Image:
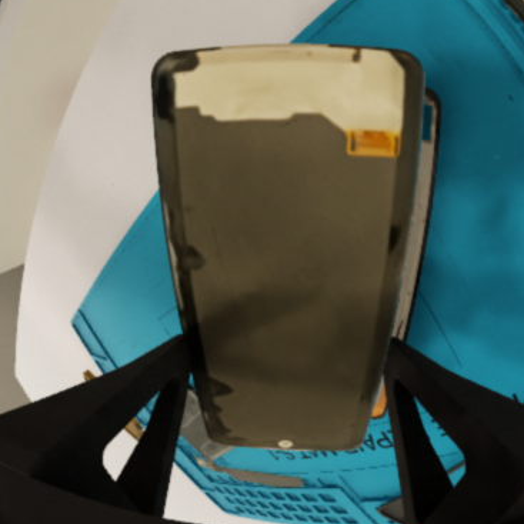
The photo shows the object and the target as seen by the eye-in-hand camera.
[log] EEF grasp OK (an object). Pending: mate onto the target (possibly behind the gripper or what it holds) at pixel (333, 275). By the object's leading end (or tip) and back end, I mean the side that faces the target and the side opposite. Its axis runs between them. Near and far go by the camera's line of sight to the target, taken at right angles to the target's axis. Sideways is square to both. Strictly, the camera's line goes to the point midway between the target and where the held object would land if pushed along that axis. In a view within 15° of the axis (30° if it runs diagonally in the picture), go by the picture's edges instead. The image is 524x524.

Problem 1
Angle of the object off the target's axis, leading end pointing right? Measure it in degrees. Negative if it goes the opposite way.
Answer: -22
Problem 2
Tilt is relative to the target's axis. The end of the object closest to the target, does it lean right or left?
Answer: It leans left.
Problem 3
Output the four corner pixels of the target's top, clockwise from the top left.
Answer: [259, 83], [443, 87], [383, 422], [263, 380]
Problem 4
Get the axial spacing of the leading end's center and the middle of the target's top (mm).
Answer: 44 mm
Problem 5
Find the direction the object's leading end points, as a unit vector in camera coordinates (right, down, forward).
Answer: [0.06, -0.41, 0.91]
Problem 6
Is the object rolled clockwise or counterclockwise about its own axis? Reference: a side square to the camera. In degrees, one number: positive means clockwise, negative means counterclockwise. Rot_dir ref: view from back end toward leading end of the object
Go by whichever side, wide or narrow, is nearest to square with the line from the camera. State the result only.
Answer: -4
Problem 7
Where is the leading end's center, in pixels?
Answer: [286, 318]
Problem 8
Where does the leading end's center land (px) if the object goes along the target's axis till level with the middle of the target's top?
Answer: [335, 266]
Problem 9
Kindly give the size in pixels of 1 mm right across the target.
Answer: 2.3
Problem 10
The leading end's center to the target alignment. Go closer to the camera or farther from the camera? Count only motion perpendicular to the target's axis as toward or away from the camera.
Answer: farther
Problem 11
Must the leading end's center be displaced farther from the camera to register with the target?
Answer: yes
